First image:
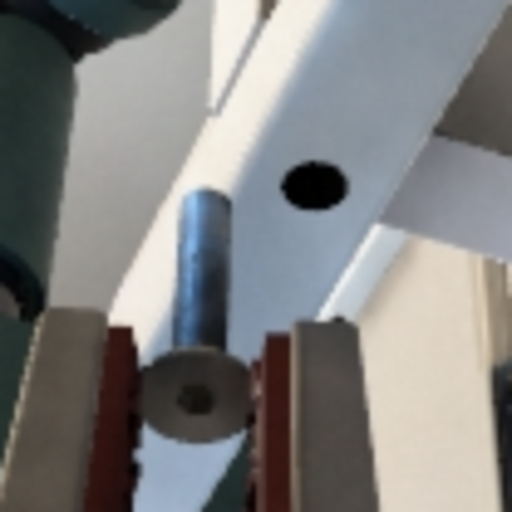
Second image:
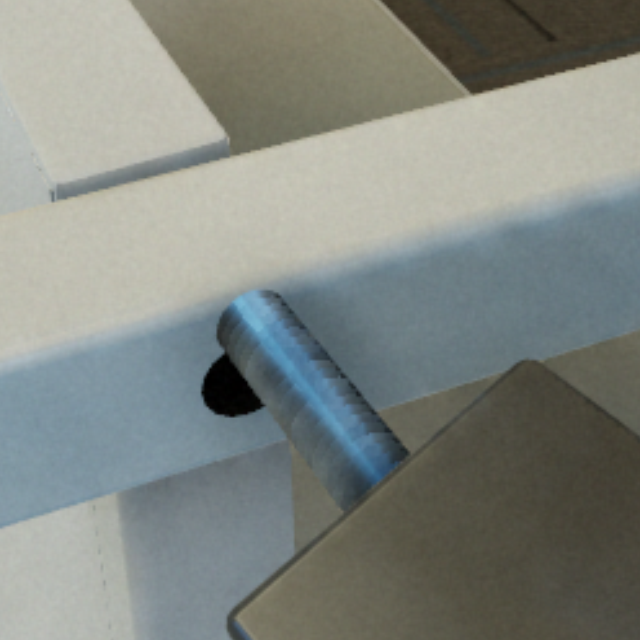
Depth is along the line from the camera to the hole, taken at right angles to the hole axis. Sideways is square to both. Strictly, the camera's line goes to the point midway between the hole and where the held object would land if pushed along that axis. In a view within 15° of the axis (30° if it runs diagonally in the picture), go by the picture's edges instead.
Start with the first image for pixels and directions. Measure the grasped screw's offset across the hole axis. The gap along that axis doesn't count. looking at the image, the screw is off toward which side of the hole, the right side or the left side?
the left side
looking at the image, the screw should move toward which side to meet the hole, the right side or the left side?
the right side
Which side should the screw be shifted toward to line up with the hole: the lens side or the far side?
the far side
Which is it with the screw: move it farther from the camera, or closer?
Move it farther from the camera, 2 mm.
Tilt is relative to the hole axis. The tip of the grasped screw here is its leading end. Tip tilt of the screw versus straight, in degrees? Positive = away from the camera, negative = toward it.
+4°
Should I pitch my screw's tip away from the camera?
No.
